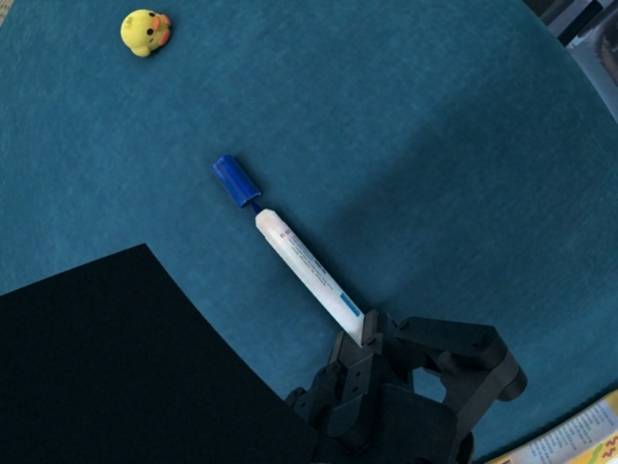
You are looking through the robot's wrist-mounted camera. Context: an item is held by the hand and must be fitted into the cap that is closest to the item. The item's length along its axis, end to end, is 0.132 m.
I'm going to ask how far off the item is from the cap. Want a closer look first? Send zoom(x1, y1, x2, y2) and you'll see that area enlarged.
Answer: zoom(190, 160, 290, 260)
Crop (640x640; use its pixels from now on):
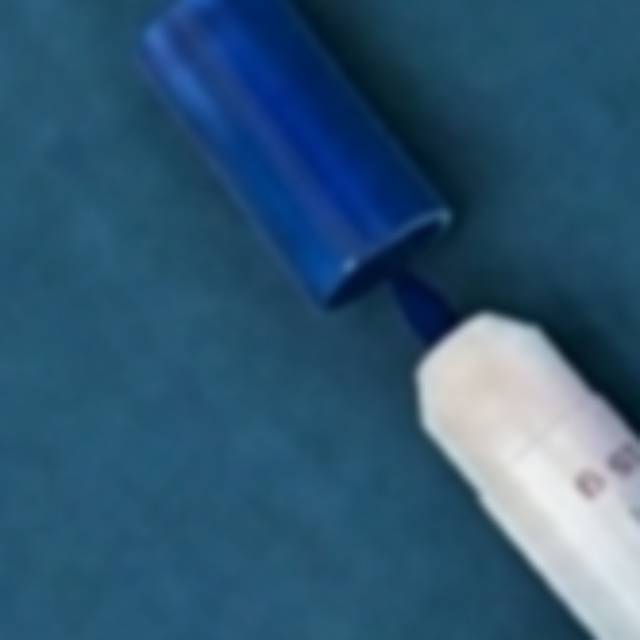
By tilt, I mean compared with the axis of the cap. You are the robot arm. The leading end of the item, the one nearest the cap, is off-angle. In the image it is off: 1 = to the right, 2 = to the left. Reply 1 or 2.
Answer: 2
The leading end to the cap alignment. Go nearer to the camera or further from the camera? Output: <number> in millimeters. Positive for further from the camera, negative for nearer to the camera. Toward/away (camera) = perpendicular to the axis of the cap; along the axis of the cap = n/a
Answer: 1.9
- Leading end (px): (396,275)
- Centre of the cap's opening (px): (384,264)
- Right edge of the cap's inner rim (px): (444,218)
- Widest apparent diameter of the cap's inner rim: 151 px
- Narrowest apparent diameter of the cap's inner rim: 29 px
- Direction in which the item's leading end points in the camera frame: [-0.65, -0.76, 0.02]
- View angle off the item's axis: 78°
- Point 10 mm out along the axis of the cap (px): (449,351)
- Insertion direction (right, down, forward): [-0.61, -0.79, 0.00]
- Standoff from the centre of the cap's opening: 1.8 mm
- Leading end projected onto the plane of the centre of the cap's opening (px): (384,259)
